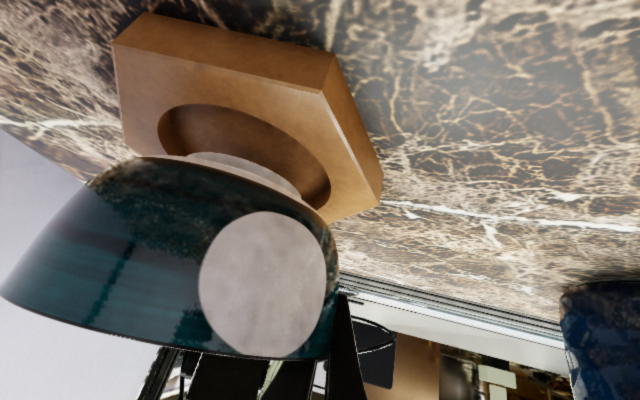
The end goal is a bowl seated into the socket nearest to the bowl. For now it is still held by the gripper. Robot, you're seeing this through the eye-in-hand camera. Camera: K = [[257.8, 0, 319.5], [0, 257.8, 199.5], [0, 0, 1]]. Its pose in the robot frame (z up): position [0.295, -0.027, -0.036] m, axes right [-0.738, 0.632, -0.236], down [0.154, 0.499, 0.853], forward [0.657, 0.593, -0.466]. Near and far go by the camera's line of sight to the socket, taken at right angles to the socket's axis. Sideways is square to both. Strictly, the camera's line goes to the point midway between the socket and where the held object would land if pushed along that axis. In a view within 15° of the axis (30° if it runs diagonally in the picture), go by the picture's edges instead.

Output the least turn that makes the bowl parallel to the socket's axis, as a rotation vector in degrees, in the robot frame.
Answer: [5, -3, 0]
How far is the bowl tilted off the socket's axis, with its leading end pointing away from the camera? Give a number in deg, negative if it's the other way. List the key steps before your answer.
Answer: If it were straight, the bowl would be seen about 65° from end-on
It's seen about 70° from end-on
Its back end leans 70 - 65 = 5° away from the camera, so its leading end points toward the camera
Final answer: -5
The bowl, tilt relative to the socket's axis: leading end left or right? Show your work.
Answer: Leading end at [245, 185]
50 mm back along its center line: [207, 287]
If it were straight, that would be at [200, 285]
The difference has a component of 7.4 px right
At about 2.48 px/mm, that's 7.4 / 2.48 = 3.0 mm
Its back end leans asin(3.0 / 50) = 3° that way, so its leading end points left
Final answer: Left
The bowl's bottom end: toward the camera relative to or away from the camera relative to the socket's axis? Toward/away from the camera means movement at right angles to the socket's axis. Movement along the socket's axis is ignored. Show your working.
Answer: Leading end at [245, 185], socket at [247, 173]
Gap along the axis ≈ 3.9 mm
Pushed straight in, it lands at [247, 178]
Its miss has a component of 4.4 px away from the camera
Scale that way ≈ 0.91 px/mm
Offset = 4.4 / 0.91 = 4.8 mm
Final answer: Away
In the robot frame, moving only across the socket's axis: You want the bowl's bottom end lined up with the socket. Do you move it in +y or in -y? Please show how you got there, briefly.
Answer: Move right ≈ -1.1 mm, along [-0.40, 0.92, 0.00]
Move away from the camera ≈ -4.8 mm, along [0.92, 0.40, 0.00]
y: -1.1 × 0.92 + -4.8 × 0.4 = -2.9 mm
Final answer: -y
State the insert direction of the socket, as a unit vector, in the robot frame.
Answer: [0.00, 0.00, -1.00]
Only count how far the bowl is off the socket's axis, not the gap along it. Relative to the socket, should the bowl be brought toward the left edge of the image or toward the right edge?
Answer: It should be brought toward the left edge.
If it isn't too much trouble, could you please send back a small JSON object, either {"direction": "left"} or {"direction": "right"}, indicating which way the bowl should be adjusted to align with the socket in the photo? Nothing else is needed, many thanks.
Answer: {"direction": "left"}
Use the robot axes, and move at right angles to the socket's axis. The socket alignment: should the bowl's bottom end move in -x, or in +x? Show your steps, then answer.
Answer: Move right ≈ -1.1 mm, along [-0.40, 0.92, 0.00]
Move away from the camera ≈ -4.8 mm, along [0.92, 0.40, 0.00]
x: -1.1 × -0.4 + -4.8 × 0.92 = -4.0 mm
Final answer: -x
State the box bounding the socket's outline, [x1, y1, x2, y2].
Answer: [157, 103, 330, 214]
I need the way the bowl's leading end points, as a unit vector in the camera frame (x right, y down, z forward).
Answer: [0.22, -0.90, 0.37]
